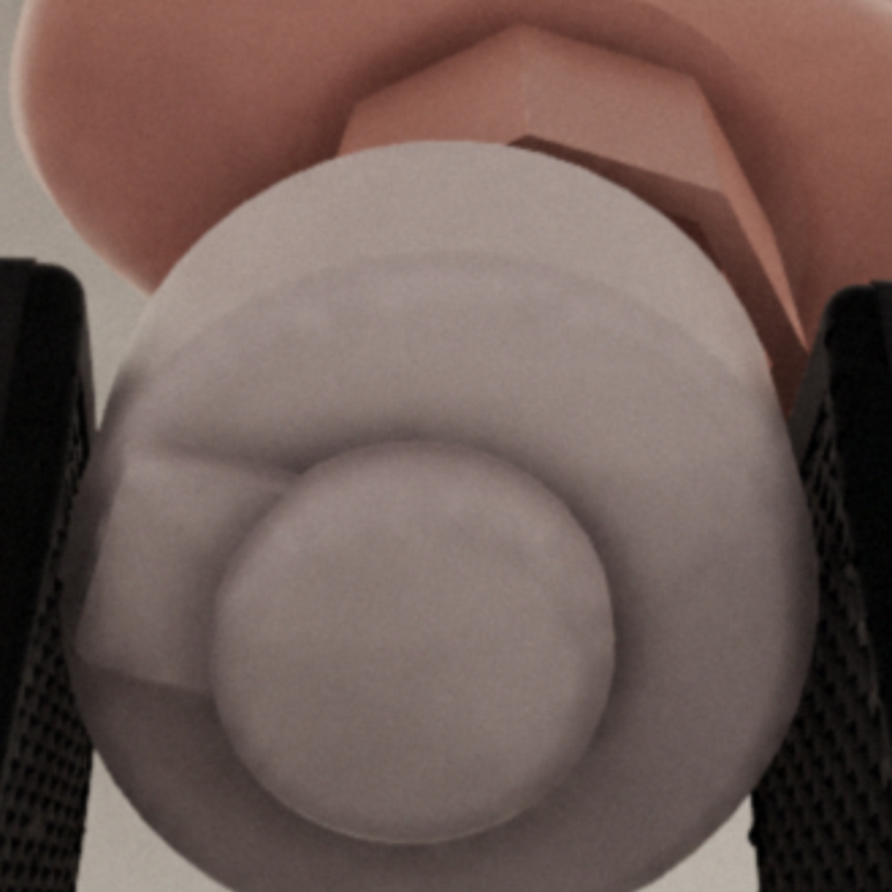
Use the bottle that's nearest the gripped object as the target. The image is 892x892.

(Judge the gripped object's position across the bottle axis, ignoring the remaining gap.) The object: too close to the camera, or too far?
Too far
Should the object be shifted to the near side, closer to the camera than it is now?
Yes
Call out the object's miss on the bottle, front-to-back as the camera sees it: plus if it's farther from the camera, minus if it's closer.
+2 mm
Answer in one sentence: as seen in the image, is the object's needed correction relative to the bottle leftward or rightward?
Its needed correction is rightward.
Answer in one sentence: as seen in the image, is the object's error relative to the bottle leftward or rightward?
Its error is leftward.
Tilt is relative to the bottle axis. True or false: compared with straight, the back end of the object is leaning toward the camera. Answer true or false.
true
